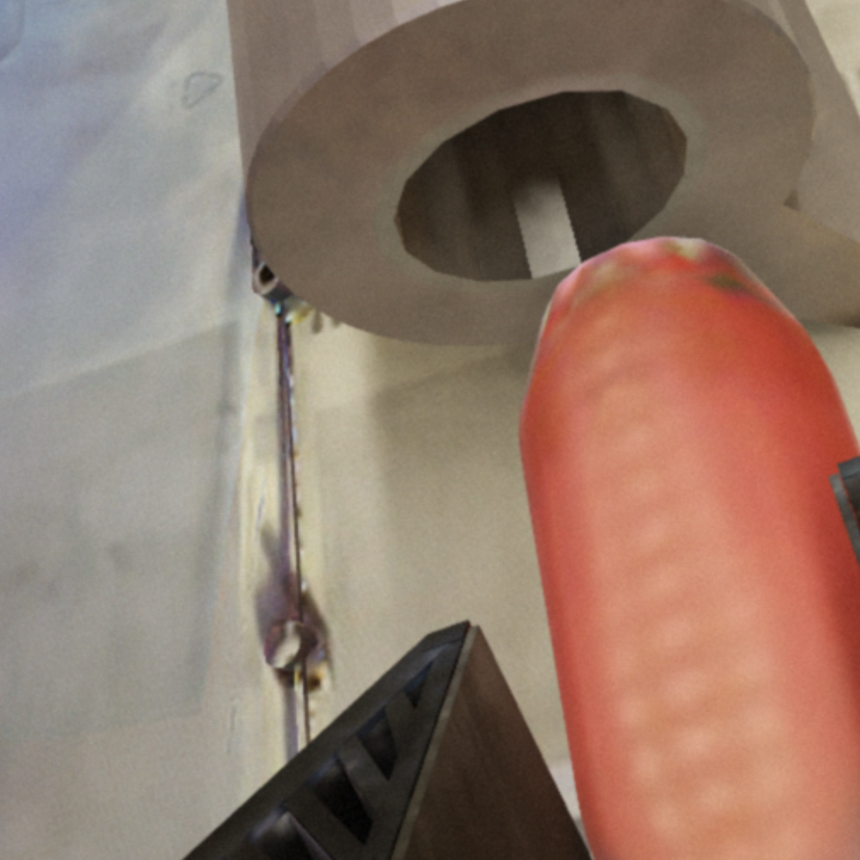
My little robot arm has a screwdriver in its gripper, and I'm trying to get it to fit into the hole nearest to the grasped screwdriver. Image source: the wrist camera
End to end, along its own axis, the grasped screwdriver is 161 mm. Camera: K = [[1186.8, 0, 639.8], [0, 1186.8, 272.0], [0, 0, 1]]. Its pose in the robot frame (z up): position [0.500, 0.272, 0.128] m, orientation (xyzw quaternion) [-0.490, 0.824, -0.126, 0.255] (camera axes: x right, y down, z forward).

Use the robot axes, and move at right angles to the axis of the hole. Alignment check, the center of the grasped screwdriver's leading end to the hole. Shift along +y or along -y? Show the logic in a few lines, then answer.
Move right ≈ -4.7 mm, along [-0.15, -0.97, -0.19]
Move farther from the camera ≈ 0.6 mm, along [0.03, 0.19, -0.98]
y: -4.7 × -0.97 + 0.6 × 0.19 = 4.7 mm
Answer: +y
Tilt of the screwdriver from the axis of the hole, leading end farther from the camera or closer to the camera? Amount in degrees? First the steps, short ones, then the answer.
If it were straight, the screwdriver would be seen about 58° from end-on
It's seen about 55° from end-on
Its rear end leans 58 - 55 = 3° closer to the camera, so its leading end points farther from the camera
Answer: farther, 3 deg
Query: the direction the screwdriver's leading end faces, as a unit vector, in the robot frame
[0.98, -0.16, -0.06]
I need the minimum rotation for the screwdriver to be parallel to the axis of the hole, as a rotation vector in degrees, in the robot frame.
[-1, -4, 0]
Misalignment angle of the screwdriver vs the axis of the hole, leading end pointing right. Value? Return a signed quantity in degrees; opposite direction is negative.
1
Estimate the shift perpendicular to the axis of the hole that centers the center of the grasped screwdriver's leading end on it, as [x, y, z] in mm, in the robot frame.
[0.7, 4.7, 0.3]
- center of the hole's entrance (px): [546, 194]
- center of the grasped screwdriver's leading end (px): [632, 284]
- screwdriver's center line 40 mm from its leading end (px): [785, 834]
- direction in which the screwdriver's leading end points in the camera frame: [-0.22, -0.78, 0.58]
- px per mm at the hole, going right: 12.2
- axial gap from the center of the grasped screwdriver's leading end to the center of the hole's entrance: 11.0 mm
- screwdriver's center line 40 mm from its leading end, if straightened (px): [799, 836]
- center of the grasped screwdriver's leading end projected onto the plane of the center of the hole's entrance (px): [599, 174]
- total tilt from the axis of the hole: 4 deg
